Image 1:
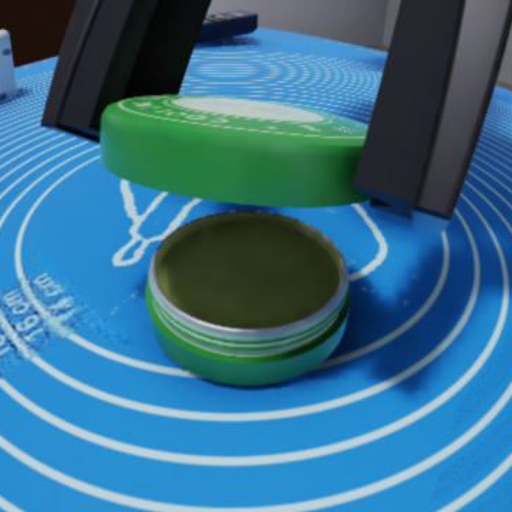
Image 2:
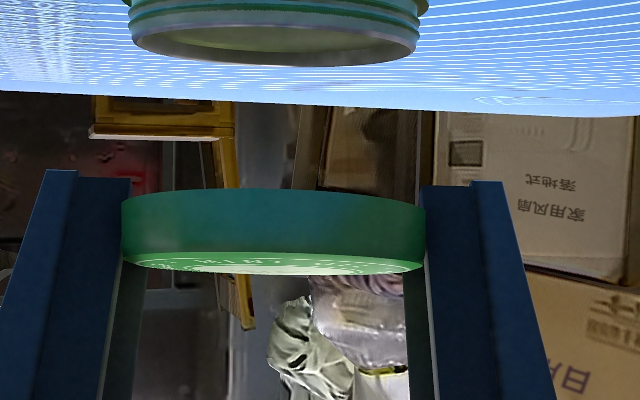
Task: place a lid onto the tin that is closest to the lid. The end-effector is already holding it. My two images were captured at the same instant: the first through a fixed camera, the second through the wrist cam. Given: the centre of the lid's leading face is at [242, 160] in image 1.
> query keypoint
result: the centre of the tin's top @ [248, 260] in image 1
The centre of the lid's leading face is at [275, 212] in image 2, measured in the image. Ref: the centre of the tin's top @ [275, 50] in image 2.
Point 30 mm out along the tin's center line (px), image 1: [253, 118]
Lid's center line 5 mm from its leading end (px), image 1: [245, 131]
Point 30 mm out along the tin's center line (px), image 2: [271, 254]
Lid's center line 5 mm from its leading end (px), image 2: [274, 244]
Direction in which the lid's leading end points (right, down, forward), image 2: [0.02, -0.99, 0.15]
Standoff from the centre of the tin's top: 24 mm
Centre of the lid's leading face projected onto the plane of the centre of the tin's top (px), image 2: [278, 55]
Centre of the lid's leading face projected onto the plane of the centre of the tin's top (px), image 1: [240, 273]
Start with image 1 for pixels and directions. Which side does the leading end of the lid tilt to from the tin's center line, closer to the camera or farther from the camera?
Closer
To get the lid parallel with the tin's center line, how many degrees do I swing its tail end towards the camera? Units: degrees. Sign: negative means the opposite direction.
11
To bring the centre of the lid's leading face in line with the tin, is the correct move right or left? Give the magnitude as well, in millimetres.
2 mm right
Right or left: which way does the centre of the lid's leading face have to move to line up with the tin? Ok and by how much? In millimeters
2 mm right
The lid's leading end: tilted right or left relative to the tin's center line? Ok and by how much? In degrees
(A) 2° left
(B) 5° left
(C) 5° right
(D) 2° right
B
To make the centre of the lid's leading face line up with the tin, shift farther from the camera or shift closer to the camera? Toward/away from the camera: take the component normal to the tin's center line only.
Farther
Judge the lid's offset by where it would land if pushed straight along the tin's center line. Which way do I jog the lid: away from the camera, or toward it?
away
